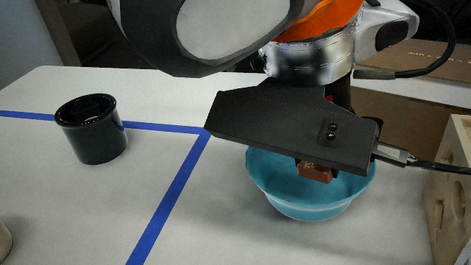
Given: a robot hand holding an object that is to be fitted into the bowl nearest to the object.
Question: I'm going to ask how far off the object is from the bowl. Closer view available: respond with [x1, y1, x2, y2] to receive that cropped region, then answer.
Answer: [211, 5, 471, 265]
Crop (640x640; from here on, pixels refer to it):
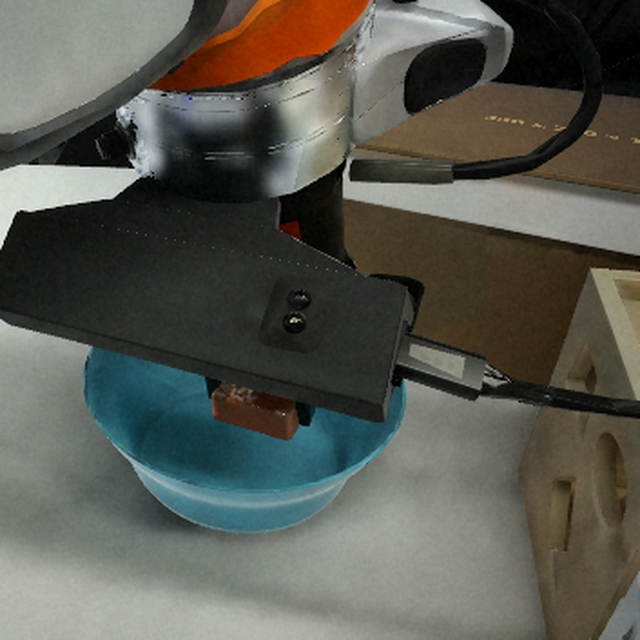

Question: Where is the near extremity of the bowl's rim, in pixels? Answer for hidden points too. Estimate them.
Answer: (229, 489)

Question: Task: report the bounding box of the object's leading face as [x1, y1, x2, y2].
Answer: [209, 366, 320, 445]

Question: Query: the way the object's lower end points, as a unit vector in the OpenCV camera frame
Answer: [0.11, 0.79, 0.60]

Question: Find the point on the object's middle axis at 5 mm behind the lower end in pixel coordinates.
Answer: (266, 396)

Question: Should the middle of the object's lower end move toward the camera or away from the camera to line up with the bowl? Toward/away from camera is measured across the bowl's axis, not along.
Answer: Away

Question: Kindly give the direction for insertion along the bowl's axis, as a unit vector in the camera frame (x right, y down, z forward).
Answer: [0.09, 0.80, 0.60]

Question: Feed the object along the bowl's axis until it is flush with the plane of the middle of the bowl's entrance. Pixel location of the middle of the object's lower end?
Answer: (265, 407)

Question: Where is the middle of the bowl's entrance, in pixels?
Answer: (239, 373)

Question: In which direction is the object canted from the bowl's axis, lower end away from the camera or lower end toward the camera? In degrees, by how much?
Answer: Away, 1 degree

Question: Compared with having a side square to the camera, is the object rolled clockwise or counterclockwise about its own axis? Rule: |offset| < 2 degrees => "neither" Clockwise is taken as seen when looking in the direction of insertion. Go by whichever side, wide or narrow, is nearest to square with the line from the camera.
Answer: Clockwise

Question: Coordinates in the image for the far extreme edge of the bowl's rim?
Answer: (246, 285)

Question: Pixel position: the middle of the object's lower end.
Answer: (265, 403)
